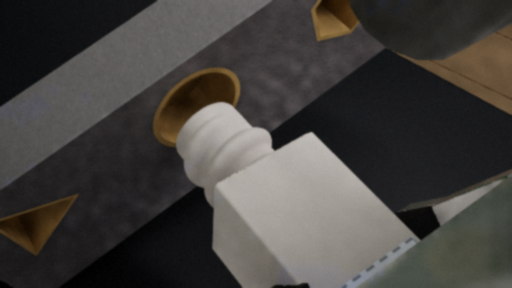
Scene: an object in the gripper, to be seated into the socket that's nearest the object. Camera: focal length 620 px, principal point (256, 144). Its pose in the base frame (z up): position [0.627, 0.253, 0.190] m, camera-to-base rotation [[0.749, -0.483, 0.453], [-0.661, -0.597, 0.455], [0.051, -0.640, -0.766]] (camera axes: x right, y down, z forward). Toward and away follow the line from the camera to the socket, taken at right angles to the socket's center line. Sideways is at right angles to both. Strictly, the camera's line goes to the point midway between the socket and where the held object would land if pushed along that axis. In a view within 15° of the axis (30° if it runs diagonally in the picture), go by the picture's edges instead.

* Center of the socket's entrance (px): (198, 108)
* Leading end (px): (205, 129)
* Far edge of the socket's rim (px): (213, 128)
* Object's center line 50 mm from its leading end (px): (321, 261)
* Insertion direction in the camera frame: [-0.57, -0.65, 0.51]

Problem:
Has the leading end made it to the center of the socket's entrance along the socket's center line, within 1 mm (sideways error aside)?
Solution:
No
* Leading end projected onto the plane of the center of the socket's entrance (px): (188, 108)

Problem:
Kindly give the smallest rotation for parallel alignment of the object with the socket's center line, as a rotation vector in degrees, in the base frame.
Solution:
[-1, 0, -3]

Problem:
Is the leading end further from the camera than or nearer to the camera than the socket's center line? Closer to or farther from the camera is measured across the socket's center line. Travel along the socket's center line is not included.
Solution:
Nearer

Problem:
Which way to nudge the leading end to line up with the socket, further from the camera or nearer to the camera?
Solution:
Further

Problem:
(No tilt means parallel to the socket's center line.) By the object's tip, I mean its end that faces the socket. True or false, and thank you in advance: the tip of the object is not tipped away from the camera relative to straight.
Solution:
True

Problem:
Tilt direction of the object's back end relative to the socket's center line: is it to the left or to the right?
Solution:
Right

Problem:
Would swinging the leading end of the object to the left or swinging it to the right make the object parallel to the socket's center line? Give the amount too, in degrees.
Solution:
Right, 2 deg

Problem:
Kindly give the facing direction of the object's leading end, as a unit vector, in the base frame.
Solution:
[0.08, 1.00, 0.03]

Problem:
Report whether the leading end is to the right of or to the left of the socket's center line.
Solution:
Left

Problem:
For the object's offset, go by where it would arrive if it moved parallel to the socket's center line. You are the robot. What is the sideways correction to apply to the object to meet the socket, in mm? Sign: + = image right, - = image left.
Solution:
+2.1 mm
